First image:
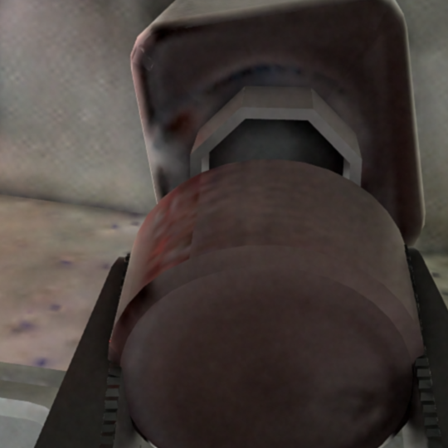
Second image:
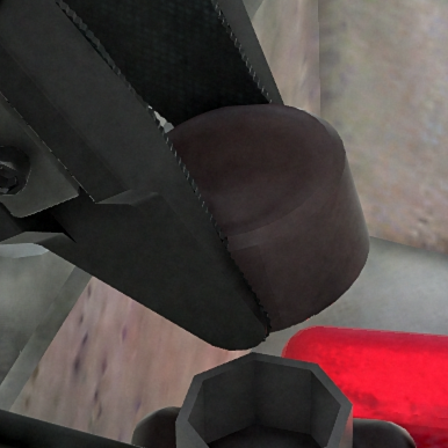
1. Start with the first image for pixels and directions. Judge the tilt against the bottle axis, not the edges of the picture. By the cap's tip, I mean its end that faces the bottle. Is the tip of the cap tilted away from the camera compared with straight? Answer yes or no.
no
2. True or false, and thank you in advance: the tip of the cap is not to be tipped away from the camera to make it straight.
False
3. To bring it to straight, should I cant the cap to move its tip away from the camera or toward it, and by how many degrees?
Tip away from the camera, 13.4°
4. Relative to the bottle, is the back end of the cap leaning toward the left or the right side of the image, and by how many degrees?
Toward the right side, 2.2 degrees
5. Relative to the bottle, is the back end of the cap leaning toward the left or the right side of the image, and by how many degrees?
Toward the right side, 2.2 degrees
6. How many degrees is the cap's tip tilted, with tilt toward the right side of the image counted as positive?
-2.2°
